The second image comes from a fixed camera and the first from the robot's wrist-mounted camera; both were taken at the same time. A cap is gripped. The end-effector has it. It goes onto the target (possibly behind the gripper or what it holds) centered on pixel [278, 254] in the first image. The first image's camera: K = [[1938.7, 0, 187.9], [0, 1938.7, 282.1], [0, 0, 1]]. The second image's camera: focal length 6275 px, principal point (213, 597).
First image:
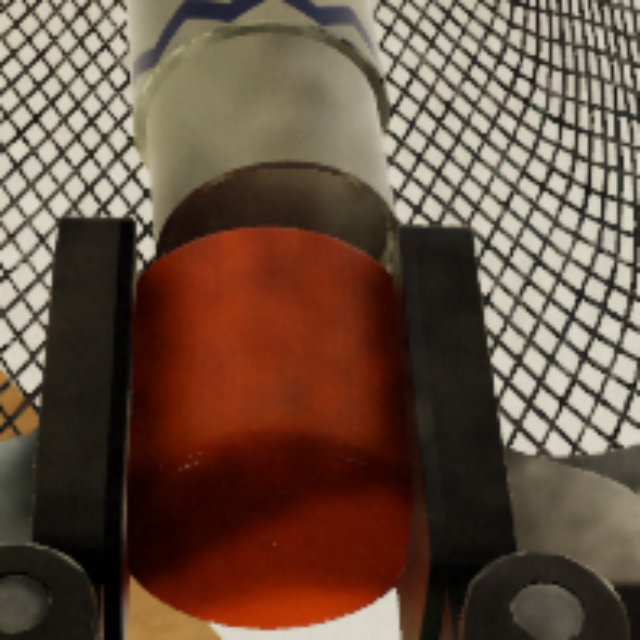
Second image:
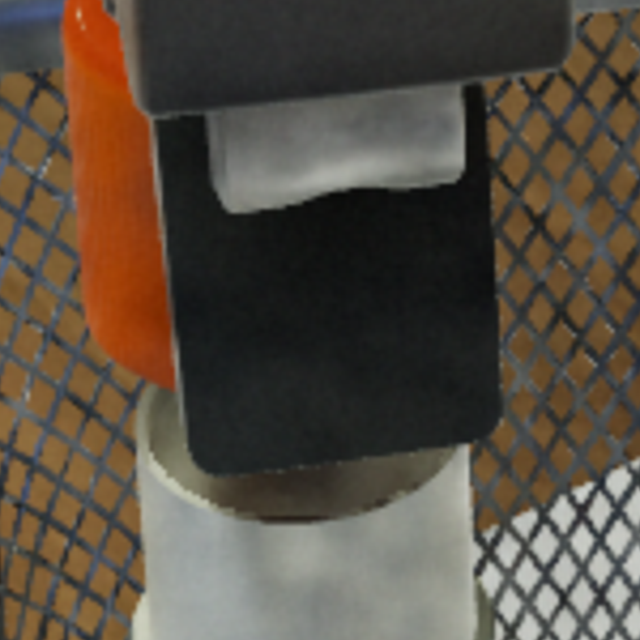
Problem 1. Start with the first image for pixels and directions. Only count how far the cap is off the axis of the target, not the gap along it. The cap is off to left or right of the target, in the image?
Left
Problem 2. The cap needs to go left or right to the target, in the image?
Right
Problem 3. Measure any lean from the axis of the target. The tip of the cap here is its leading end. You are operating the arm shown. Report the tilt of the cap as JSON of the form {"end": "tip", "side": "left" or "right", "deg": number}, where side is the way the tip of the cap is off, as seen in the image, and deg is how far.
{"end": "tip", "side": "right", "deg": 3}
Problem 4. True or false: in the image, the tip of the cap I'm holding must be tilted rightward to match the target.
False
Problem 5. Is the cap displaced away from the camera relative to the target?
Yes
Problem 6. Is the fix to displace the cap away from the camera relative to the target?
No
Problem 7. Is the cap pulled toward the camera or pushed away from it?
pushed
